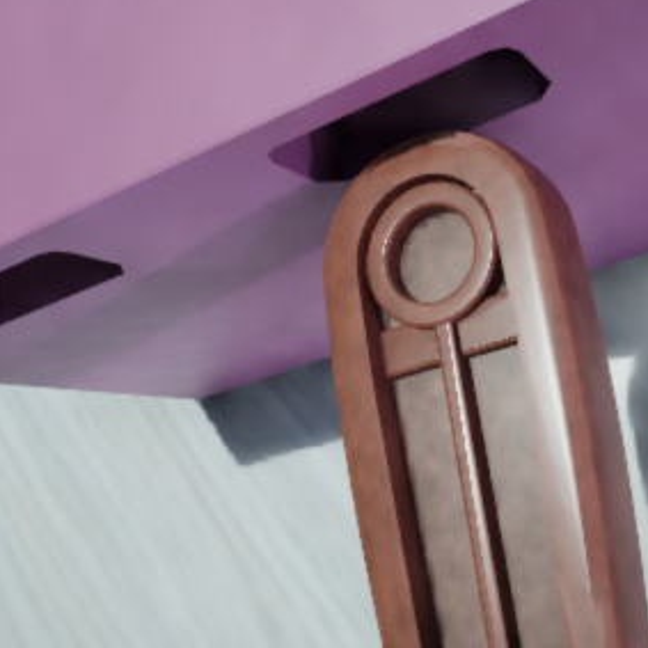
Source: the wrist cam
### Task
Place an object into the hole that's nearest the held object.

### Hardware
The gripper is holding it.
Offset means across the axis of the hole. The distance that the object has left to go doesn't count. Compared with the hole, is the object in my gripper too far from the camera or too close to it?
It's too far from the camera.

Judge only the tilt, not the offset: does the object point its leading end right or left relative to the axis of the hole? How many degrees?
right, 1.2°

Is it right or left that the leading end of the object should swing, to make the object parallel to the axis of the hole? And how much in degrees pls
left, 1.2°

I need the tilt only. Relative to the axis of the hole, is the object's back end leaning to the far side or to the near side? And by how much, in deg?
near side, 0.9°

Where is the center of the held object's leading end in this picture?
(427, 147)

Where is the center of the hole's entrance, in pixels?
(408, 123)

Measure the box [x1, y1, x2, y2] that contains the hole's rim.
[272, 48, 551, 181]

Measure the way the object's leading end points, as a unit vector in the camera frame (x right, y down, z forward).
[-0.17, -0.94, 0.30]

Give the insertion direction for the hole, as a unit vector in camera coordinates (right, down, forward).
[-0.19, -0.94, 0.29]

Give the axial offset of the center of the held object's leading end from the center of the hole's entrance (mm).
0.2 mm

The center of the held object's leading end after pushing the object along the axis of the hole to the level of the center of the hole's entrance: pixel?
(427, 145)

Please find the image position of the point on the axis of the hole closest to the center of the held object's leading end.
(409, 125)
